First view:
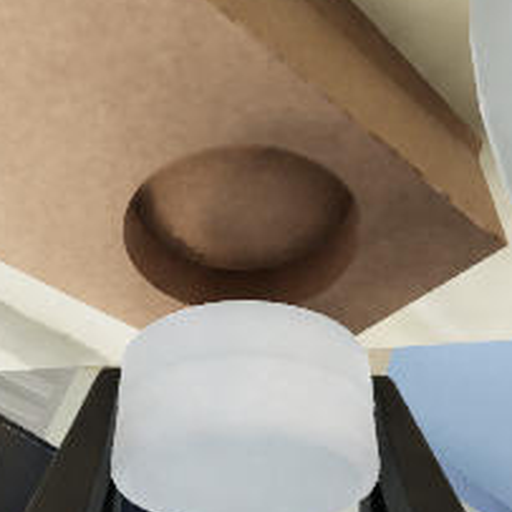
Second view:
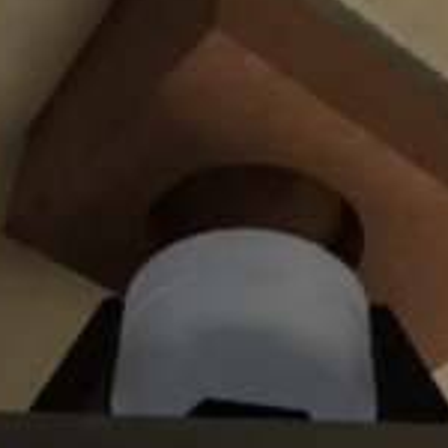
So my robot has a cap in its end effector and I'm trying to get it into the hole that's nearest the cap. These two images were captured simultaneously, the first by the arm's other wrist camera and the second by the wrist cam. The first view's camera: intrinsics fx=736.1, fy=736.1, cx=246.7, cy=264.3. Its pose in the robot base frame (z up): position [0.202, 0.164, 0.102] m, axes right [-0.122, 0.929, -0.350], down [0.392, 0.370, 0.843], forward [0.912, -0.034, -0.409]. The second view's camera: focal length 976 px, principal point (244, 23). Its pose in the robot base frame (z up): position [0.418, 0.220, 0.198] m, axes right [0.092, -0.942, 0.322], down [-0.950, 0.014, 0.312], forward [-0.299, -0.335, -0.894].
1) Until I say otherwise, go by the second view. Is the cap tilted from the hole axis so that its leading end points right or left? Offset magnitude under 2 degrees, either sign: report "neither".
neither
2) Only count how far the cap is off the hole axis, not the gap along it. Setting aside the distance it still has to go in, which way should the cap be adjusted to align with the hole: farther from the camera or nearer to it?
Farther
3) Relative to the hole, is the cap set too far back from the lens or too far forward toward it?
Too far forward toward the lens, 8 mm.
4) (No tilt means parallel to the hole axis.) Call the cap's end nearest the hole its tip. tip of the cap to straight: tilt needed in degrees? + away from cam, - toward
-4°
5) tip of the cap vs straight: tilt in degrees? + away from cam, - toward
+4°
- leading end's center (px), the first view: (245, 370)
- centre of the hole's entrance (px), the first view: (242, 239)
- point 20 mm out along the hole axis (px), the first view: (243, 327)
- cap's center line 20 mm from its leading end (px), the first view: (245, 485)
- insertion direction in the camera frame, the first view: [-0.01, -0.74, 0.68]
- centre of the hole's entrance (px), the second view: (252, 243)
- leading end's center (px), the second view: (246, 315)
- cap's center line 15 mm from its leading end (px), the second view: (244, 390)
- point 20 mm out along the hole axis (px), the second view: (249, 331)
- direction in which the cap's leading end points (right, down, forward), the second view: [0.02, -0.54, 0.84]
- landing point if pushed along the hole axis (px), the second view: (250, 213)
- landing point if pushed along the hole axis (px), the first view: (244, 269)
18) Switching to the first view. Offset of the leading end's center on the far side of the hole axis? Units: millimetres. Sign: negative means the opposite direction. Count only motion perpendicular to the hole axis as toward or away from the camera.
8
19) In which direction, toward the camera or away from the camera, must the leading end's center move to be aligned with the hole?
toward
